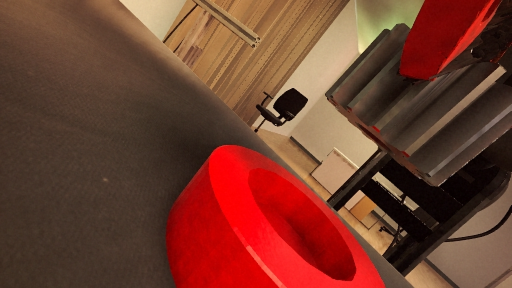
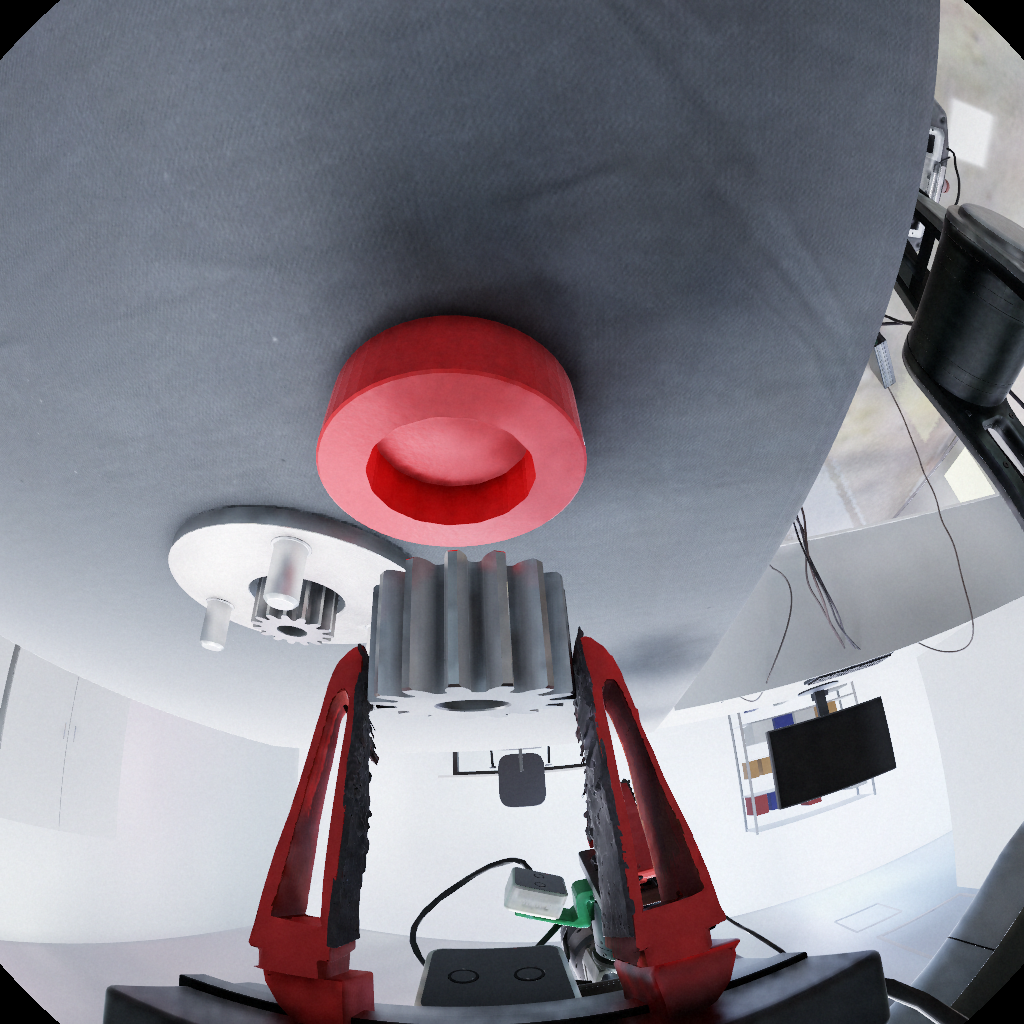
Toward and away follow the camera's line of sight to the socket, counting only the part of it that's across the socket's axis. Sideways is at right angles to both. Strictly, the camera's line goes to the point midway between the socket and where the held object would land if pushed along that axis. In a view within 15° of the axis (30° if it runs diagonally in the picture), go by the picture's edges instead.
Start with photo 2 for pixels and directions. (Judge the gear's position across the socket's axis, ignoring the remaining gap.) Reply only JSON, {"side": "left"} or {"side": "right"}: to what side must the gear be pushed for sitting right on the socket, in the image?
{"side": "left"}

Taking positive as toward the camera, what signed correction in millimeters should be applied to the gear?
-2.2 mm

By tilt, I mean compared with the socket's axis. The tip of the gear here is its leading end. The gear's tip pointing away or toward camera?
toward

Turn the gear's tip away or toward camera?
away
